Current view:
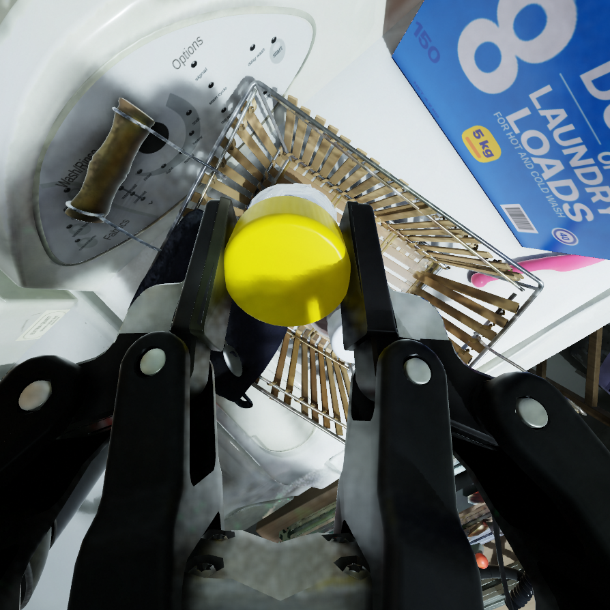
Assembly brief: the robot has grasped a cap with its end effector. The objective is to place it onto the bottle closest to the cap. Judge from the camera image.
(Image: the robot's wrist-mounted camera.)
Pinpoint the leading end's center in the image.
(287, 251)

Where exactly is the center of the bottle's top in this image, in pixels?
(298, 228)

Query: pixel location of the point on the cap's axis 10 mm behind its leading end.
(286, 268)

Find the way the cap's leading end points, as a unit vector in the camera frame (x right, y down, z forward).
[0.03, -0.51, 0.86]

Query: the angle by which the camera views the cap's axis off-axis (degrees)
28

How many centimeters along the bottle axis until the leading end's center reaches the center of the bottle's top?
Hard to tell from nearly end-on: roughly 1.30 to 2.40 cm. A side view would settle it.

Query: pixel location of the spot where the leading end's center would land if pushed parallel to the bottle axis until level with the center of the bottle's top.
(288, 244)

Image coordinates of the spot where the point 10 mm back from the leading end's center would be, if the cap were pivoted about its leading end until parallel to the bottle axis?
(286, 257)

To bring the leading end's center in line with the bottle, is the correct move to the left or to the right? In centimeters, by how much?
0.36 cm right

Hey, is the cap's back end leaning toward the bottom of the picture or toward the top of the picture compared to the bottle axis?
down

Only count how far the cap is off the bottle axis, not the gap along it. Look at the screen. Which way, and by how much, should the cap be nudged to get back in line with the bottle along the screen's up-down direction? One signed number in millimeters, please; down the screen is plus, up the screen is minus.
-6.3 mm

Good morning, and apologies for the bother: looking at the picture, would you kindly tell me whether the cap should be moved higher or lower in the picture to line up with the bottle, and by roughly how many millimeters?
Higher, by 6.3 mm
